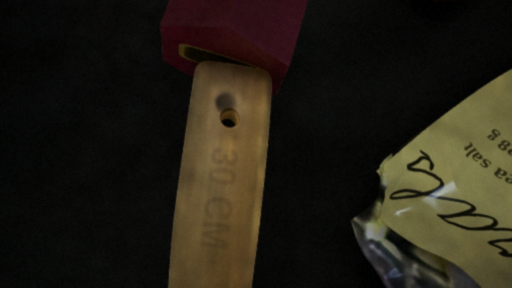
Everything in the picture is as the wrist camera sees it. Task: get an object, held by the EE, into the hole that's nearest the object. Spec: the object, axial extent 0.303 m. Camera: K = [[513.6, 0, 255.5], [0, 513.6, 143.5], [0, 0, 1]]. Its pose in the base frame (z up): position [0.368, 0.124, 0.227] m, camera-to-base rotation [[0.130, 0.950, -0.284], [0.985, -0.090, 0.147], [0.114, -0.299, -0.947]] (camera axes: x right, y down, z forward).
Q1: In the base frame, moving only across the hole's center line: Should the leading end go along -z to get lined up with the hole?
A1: yes

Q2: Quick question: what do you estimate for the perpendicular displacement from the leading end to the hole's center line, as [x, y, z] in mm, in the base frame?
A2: [-1.7, -4.1, -1.7]

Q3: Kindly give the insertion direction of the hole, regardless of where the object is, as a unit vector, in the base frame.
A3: [-0.92, 0.39, 0.00]

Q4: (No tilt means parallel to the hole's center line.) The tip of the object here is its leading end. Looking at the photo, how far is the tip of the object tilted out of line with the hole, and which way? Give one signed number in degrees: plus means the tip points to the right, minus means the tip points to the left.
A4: -10°
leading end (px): (234, 68)
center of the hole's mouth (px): (222, 63)
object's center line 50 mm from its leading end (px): (215, 218)
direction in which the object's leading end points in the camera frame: [0.10, -0.94, 0.32]
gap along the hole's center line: 1 mm
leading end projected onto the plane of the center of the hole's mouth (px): (235, 64)
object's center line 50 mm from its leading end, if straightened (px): (187, 212)
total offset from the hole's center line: 5 mm
